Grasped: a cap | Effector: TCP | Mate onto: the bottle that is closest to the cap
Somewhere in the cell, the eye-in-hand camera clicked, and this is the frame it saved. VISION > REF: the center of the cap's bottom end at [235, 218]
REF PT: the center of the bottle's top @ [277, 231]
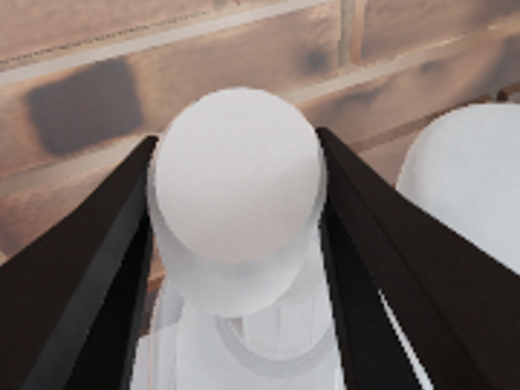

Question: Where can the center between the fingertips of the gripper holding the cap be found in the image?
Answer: [236, 154]

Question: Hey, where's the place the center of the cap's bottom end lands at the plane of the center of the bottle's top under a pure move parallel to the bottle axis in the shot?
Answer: [236, 231]

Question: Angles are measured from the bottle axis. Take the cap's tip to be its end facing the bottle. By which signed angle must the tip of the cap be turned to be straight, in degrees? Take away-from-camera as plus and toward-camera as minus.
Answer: -11°

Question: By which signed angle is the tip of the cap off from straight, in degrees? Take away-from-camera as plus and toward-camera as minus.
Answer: +11°

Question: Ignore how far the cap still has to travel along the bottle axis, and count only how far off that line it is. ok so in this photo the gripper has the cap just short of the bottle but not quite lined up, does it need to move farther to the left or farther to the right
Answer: farther to the right

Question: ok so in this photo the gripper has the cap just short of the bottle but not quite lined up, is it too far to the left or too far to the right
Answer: too far to the left

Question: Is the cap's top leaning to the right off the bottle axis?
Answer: Yes
